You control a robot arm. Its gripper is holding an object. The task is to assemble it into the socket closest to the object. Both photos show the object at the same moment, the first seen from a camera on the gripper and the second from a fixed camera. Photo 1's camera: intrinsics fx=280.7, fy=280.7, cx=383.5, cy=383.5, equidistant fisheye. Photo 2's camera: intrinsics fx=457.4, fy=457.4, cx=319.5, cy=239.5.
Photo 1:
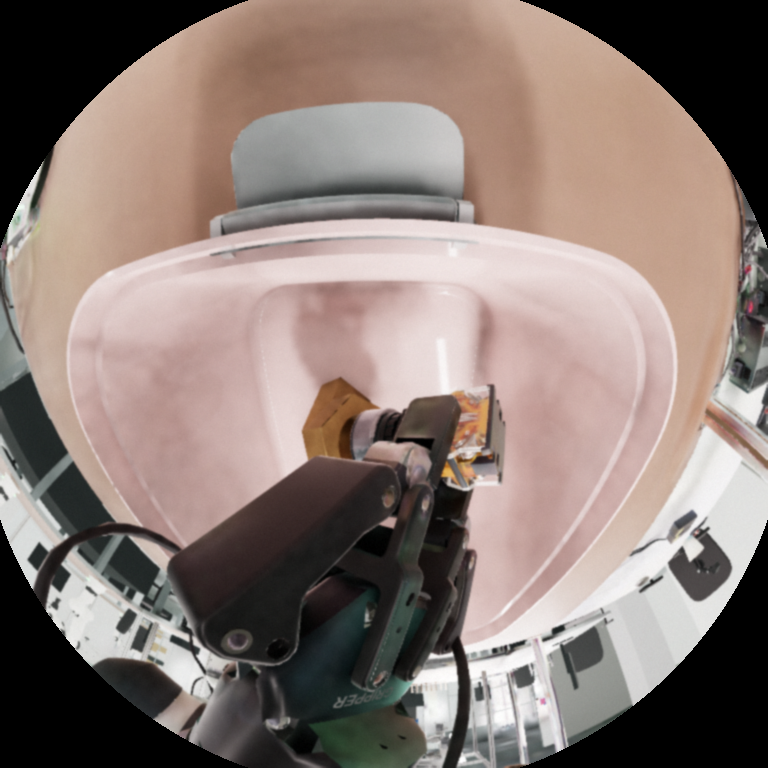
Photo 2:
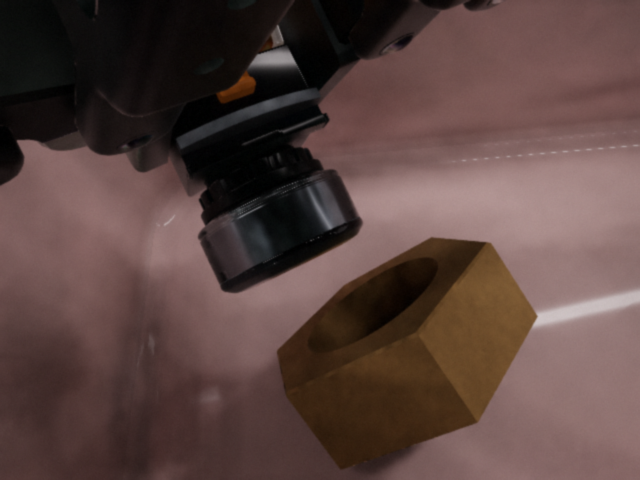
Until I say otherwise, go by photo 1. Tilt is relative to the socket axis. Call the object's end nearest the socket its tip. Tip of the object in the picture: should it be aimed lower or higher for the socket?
lower
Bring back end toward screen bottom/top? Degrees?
Toward screen top, 3°
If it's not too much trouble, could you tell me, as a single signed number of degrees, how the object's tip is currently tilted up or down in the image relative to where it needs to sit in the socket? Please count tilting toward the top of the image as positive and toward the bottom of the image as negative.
+3°
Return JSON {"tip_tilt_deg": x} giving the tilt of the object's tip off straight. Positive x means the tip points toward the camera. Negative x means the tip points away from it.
{"tip_tilt_deg": 12}
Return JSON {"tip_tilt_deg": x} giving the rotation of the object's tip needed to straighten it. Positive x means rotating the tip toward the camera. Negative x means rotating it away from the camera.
{"tip_tilt_deg": -12}
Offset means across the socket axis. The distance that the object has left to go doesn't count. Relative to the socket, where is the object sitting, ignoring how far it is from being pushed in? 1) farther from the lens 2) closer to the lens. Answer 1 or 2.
2
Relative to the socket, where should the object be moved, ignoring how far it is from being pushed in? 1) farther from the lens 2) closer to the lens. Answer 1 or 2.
1
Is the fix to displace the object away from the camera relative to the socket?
Yes
